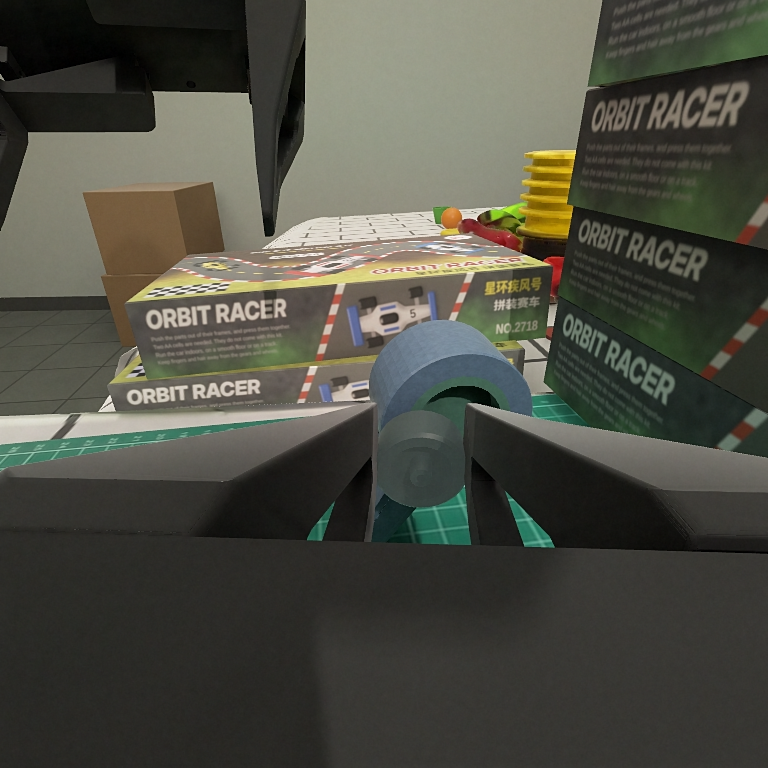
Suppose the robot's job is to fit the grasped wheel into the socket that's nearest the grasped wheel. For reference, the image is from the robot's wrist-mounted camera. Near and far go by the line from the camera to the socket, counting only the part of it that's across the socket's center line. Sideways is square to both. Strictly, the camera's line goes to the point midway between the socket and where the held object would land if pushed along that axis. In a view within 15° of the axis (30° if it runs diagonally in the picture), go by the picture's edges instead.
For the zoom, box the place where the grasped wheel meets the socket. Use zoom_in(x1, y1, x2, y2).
zoom_in(240, 240, 570, 570)
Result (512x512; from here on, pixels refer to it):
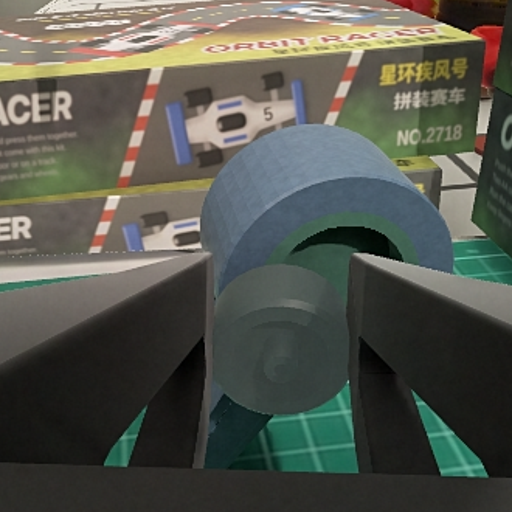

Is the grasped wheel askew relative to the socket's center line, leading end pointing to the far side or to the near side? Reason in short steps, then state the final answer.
Leading end at [279, 319]
10 mm back along its center line: [280, 358]
If it were straight, that would be at [295, 358]
The difference has a component of 5.2 px to the near side
At about 5.32 px/mm, that's 5.2 / 5.32 = 1.0 mm
Its tail end leans asin(1.0 / 10) = 6° that way, so its leading end points to the far side
Final answer: far side

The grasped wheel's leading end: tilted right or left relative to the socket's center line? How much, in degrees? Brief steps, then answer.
Leading end at [279, 319]
10 mm back along its center line: [280, 358]
If it were straight, that would be at [295, 358]
The difference has a component of 13.5 px left
At about 6.84 px/mm, that's 13.5 / 6.84 = 2.0 mm
Its tail end leans asin(2.0 / 10) = 12° that way, so its leading end points right
Final answer: 12 degrees right

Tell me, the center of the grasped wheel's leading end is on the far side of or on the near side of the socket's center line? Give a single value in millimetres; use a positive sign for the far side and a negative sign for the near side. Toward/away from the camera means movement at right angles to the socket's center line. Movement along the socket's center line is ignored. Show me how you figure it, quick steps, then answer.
Leading end at [279, 319], socket at [339, 287]
Gap along the axis ≈ 8.9 mm
Pushed straight in, it lands at [267, 289]
Its miss has a component of 28.9 px to the near side
Scale that way ≈ 4.76 px/mm
Offset = 28.9 / 4.76 = 6.1 mm
Final answer: -6.1

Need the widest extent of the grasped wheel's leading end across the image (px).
134

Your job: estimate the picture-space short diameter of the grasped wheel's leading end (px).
111

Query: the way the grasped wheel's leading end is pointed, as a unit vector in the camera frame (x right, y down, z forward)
[0.06, -0.45, 0.89]

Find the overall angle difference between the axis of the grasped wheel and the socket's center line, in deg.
13
